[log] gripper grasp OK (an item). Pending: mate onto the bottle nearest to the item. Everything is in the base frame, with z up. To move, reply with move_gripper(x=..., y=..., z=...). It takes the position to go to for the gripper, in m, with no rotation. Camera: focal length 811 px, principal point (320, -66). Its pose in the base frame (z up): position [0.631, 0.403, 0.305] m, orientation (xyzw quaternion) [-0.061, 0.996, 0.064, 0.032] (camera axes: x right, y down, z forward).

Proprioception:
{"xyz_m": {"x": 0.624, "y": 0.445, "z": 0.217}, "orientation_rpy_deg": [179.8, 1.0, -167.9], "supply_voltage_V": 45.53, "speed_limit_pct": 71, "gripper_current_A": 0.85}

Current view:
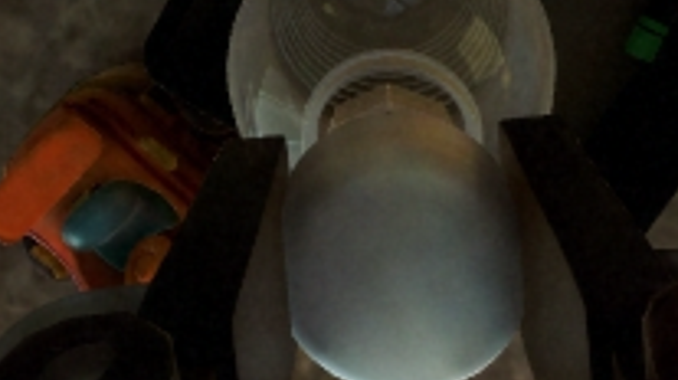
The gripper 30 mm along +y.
move_gripper(x=0.624, y=0.475, z=0.217)

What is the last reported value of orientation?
[179.8, 1.0, -167.9]
